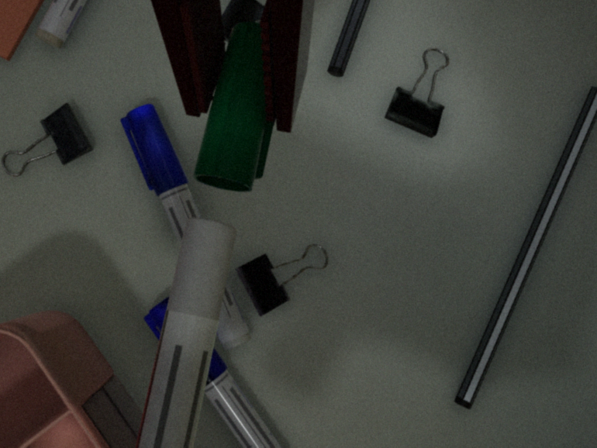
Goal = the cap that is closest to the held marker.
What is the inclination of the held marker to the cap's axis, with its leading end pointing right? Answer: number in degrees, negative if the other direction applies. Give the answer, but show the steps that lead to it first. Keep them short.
Leading end at [212, 223]
50 mm back along its center line: [169, 422]
If it were straight, that would be at [167, 421]
The difference has a component of 2.4 px right
At about 4.11 px/mm, that's 2.4 / 4.11 = 0.6 mm
Its back end leans asin(0.6 / 50) = 1° that way, so its leading end points left
=> -1

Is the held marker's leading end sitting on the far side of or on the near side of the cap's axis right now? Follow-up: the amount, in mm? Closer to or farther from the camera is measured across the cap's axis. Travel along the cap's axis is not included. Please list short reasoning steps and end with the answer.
Leading end at [212, 223], cap at [222, 183]
Gap along the axis ≈ 11.2 mm
Pushed straight in, it lands at [221, 181]
Its miss has a component of 1.5 px to the near side
Scale that way ≈ 0.74 px/mm
Offset = 1.5 / 0.74 = 2.0 mm
=> 2.0 mm to the near side
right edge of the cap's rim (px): [249, 189]
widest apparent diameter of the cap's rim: 54 px
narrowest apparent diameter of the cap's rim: 10 px
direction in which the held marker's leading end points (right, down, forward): [0.21, -0.95, 0.24]
